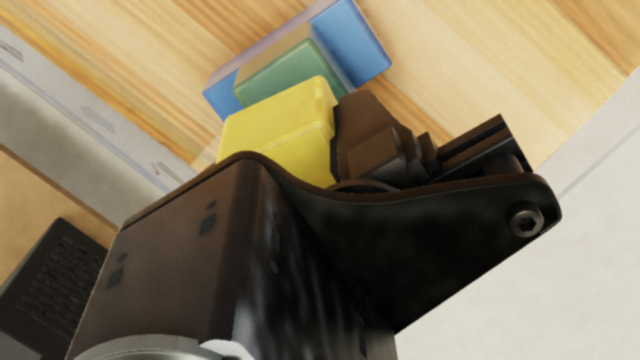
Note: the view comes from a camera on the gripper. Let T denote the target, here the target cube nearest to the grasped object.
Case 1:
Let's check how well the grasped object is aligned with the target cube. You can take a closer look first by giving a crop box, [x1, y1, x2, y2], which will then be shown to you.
[160, 0, 480, 320]
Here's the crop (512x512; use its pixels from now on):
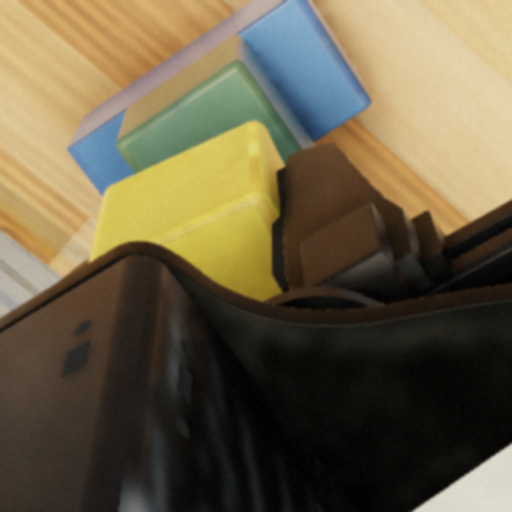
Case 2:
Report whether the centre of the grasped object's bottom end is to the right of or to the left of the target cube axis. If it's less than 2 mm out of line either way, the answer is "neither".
neither
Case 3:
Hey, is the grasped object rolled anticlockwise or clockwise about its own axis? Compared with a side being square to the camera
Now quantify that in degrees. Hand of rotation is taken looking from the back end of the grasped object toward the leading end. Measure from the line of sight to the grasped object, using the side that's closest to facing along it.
28° anticlockwise
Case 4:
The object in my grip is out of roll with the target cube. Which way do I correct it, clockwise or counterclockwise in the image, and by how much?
Counterclockwise, by 8°.
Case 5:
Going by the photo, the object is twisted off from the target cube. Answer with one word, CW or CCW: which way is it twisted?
CW
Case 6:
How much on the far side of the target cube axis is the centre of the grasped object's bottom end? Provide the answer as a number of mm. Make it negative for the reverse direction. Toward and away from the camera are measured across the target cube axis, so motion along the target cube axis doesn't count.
2.3
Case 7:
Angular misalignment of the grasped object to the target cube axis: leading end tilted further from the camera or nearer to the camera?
Nearer
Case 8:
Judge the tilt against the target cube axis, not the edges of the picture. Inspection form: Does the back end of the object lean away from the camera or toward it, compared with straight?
The back end leans 8° away from the camera.
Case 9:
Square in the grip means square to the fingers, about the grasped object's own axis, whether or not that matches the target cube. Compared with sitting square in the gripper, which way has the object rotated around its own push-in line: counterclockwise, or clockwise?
It has rotated clockwise, by 7 degrees.
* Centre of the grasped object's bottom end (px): (220, 225)
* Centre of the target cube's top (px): (221, 167)
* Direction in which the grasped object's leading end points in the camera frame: [-0.02, -0.50, 0.87]
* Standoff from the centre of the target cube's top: 27.3 mm
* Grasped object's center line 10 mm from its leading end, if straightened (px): (219, 246)
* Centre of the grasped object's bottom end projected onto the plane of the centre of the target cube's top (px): (220, 179)
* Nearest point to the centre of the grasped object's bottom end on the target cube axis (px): (221, 212)
